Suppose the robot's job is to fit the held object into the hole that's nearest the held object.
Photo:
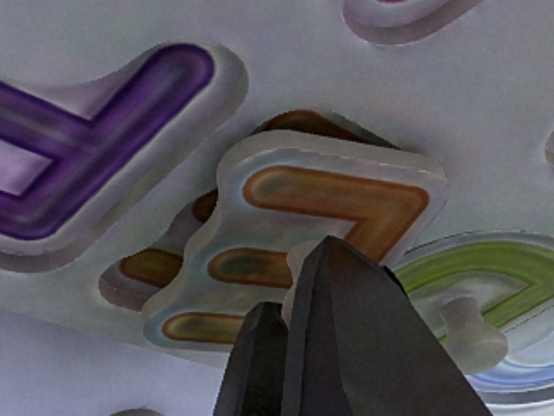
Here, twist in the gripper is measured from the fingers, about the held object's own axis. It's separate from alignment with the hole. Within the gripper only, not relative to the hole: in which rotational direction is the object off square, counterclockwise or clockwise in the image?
Counterclockwise

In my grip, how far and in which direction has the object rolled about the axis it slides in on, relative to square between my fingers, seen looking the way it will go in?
15° counterclockwise

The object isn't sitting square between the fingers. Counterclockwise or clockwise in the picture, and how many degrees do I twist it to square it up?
Clockwise, 15°

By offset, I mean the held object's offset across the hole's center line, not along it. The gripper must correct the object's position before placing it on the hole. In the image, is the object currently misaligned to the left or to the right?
To the right

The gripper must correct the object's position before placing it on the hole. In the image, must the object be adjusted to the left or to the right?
To the left

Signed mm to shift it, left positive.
2 mm

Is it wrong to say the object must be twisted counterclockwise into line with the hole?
Yes
